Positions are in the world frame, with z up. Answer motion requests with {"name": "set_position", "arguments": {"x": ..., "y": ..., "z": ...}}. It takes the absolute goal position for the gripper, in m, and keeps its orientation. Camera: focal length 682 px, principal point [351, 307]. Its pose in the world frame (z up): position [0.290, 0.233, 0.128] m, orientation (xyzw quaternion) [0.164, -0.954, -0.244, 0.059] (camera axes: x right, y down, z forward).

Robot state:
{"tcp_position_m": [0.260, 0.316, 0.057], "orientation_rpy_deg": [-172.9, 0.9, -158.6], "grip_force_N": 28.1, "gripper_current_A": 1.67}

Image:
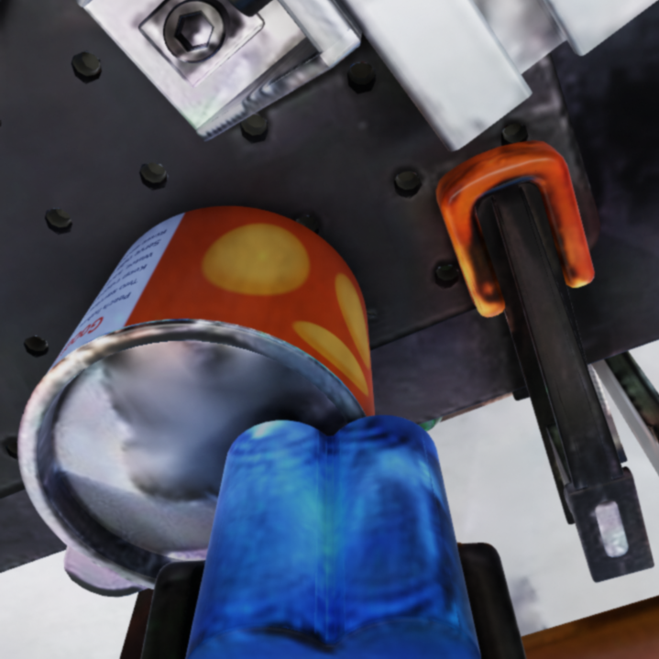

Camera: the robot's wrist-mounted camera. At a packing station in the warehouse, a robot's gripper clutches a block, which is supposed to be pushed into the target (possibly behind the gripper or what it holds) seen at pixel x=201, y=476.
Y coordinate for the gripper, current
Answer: 0.316
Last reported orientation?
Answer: [-172.9, 0.9, -158.6]
